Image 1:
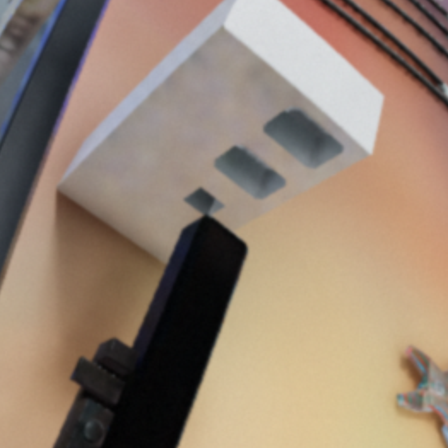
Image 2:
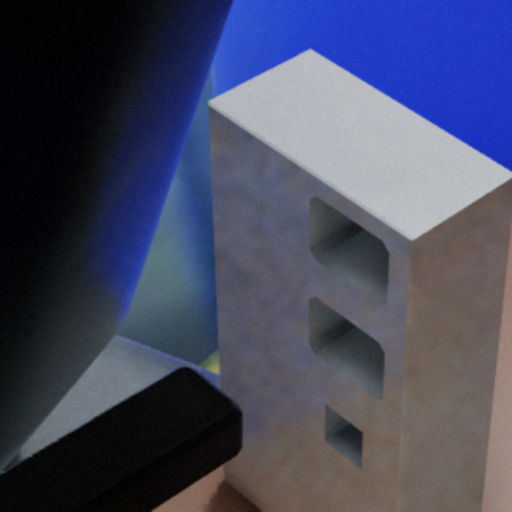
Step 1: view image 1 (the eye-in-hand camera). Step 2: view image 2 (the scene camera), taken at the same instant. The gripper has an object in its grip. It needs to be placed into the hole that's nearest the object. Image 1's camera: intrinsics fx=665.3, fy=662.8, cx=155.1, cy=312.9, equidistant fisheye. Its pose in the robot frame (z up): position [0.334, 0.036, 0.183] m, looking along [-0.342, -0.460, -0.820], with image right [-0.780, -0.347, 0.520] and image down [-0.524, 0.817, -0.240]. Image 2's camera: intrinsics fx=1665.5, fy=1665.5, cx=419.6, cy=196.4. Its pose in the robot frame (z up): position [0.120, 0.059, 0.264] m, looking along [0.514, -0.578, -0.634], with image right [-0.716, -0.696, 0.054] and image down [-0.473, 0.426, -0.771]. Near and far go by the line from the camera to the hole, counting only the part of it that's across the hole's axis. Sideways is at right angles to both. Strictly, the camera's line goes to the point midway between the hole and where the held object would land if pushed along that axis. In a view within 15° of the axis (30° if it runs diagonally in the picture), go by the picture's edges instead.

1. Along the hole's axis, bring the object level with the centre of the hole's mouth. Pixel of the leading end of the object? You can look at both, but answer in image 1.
(246, 162)

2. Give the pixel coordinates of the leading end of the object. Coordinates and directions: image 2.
(217, 404)

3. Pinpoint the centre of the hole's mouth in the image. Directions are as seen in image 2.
(345, 348)

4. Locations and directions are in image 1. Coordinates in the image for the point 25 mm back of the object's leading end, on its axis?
(187, 311)

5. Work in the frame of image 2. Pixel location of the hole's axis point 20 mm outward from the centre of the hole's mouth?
(261, 403)

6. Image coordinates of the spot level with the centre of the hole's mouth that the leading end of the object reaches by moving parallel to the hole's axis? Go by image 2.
(333, 329)

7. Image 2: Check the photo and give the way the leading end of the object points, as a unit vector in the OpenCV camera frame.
[0.70, -0.41, 0.59]

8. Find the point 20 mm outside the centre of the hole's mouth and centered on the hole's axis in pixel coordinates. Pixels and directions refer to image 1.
(229, 224)

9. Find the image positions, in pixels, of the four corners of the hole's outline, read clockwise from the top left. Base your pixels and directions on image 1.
(209, 163), (239, 142), (290, 183), (258, 201)

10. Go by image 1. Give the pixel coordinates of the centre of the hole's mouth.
(249, 173)

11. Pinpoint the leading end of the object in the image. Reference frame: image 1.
(218, 234)

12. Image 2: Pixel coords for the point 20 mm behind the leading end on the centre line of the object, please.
(123, 463)
